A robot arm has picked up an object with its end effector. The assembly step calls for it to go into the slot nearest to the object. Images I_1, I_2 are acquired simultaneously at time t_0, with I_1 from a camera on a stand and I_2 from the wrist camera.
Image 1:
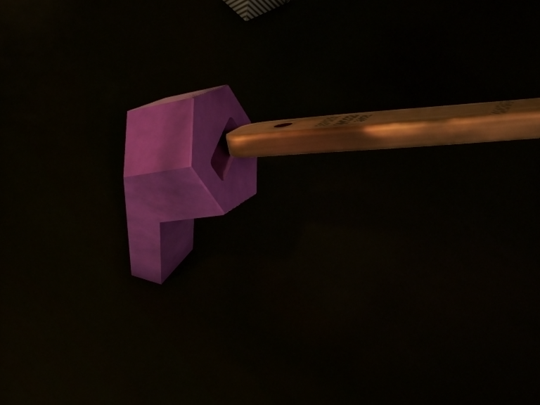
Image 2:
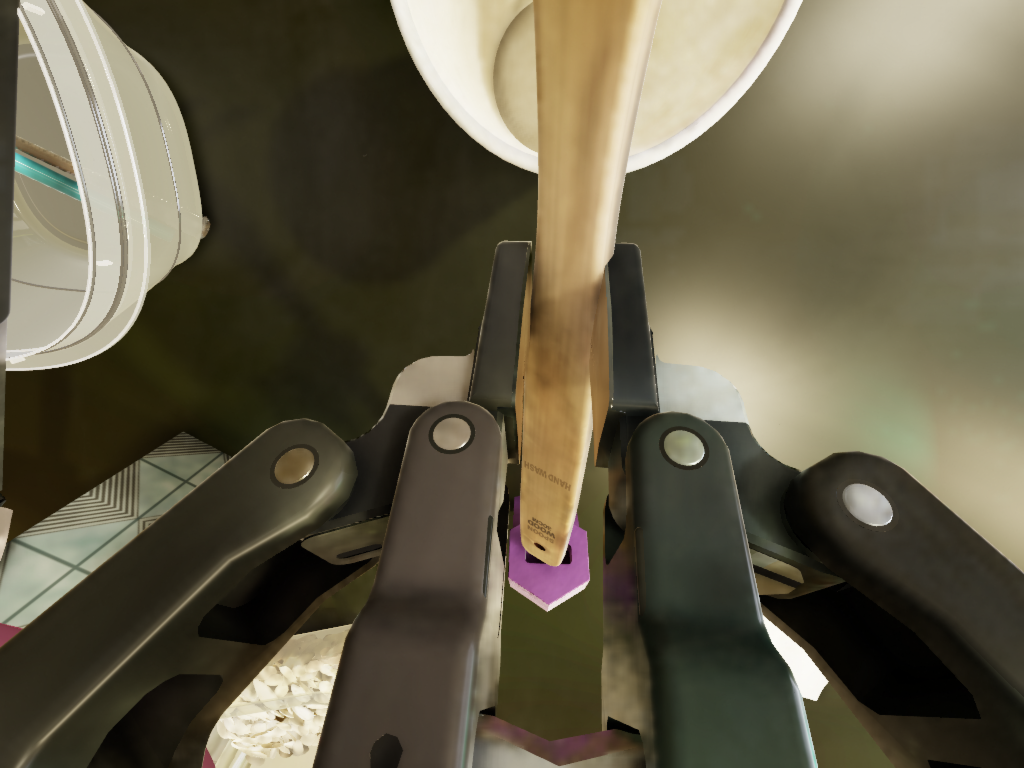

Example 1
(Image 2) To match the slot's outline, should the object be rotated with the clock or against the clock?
against
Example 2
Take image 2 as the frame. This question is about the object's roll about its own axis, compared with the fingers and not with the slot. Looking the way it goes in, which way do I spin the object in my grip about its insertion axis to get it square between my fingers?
Counterclockwise
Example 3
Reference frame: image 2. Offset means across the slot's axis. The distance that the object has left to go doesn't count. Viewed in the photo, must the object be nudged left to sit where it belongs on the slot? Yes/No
No
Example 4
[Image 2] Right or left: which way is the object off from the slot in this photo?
It's off to the left.
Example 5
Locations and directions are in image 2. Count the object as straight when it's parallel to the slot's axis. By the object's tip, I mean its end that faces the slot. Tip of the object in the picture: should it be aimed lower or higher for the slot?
higher
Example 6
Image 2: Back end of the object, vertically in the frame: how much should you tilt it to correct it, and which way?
4.1°, down
